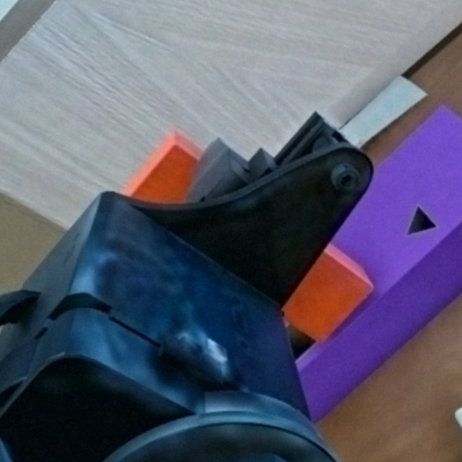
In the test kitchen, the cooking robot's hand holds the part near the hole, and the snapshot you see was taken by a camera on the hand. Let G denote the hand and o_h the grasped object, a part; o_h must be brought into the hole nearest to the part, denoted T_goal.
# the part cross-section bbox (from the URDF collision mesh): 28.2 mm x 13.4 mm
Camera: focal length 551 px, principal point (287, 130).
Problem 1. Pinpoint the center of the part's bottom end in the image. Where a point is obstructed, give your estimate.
(342, 305)
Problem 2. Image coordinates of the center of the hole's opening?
(306, 329)
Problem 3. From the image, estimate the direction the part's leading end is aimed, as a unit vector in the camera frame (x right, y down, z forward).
[0.73, 0.59, 0.35]
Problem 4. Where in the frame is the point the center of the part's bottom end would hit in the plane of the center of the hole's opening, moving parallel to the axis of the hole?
(348, 308)
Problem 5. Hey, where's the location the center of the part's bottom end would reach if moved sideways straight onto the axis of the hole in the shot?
(299, 326)
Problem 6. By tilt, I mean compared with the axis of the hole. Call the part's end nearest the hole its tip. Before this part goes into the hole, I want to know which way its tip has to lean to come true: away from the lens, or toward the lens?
Away from the lens
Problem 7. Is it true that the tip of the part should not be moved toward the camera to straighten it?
Yes
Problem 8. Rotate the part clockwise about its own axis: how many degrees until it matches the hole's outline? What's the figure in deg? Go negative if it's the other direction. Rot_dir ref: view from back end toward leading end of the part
2
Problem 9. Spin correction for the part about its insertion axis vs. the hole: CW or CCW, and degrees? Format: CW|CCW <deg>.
CW 2
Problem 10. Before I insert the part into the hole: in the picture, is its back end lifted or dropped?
Lifted
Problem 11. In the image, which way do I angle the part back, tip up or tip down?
Tip up
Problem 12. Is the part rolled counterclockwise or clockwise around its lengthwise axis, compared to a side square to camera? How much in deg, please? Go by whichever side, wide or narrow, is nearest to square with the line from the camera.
Clockwise, 20°
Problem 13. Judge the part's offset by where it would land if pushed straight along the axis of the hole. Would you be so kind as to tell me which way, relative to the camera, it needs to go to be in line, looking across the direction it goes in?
Away from the camera
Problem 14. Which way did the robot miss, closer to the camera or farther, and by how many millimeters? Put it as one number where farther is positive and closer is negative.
-15 mm
